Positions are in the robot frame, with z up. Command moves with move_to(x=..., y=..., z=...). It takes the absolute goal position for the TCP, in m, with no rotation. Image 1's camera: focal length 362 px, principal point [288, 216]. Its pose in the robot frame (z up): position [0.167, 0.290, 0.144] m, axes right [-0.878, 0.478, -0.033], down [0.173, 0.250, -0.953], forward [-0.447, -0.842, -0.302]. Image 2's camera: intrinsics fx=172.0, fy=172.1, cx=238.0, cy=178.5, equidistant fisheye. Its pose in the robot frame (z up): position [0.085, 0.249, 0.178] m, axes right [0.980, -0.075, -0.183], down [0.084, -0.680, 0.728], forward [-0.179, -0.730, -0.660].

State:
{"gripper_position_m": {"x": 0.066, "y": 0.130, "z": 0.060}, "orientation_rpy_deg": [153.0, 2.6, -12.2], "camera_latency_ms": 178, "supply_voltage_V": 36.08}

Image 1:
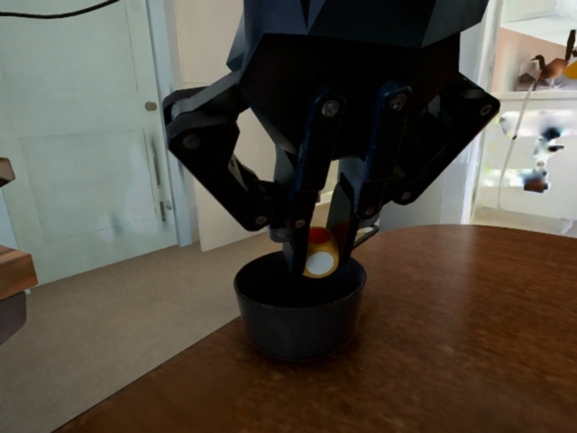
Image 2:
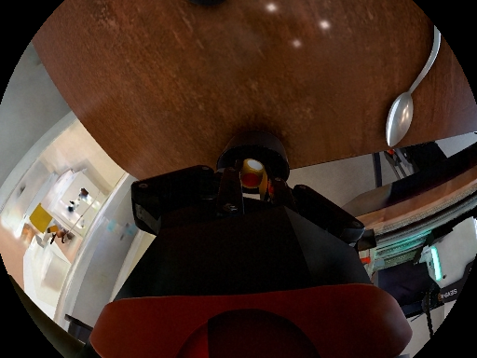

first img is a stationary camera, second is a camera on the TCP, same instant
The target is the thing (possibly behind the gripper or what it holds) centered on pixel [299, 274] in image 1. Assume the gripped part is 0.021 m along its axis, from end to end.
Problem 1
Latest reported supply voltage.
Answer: 36.08 V
